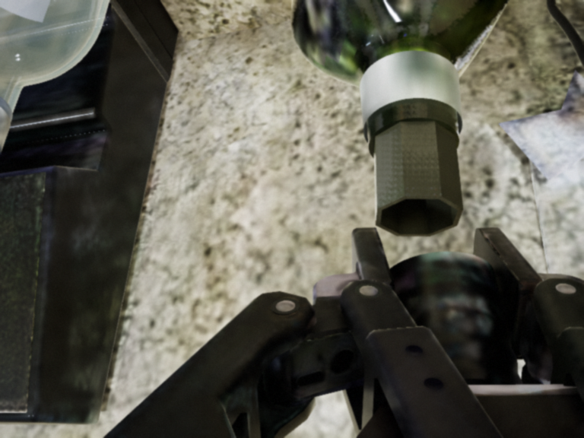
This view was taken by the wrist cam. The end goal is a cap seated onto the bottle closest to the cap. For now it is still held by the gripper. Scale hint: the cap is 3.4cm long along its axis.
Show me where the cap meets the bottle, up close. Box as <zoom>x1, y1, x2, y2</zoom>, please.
<zoom>250, 138, 550, 438</zoom>
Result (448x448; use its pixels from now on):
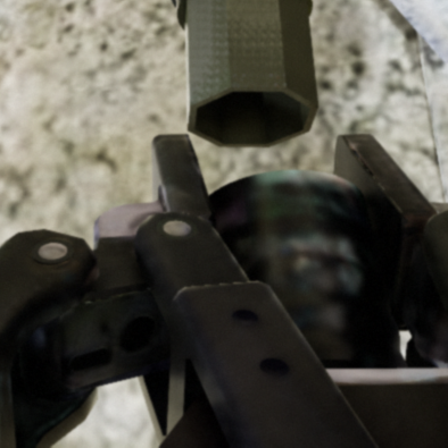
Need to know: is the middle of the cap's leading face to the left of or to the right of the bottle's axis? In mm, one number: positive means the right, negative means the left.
4
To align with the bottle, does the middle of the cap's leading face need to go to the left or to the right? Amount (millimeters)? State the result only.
left, 4 mm
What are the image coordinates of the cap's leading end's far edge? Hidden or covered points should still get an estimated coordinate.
[281, 256]
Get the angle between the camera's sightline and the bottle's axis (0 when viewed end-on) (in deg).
61.4 degrees
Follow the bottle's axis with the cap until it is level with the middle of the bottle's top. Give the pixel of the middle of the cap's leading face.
[270, 121]
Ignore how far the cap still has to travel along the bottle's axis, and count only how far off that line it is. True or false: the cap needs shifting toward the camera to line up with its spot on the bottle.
True
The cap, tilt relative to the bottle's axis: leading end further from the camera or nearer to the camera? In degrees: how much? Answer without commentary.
further, 8.0 degrees
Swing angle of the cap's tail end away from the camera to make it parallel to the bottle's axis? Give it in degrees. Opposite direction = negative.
8.0
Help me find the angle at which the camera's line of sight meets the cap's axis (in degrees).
60.0 degrees
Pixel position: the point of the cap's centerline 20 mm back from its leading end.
[296, 319]
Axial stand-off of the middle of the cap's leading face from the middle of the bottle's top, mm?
20 mm
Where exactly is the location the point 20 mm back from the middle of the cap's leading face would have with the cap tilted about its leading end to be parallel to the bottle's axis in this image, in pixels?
[286, 325]
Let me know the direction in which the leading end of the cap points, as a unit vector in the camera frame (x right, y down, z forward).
[0.00, -0.79, 0.61]
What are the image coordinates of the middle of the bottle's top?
[251, 119]
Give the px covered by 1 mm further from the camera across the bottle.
2.5
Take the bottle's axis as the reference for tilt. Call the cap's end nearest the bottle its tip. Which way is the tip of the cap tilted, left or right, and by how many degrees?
Left, 4.8 degrees
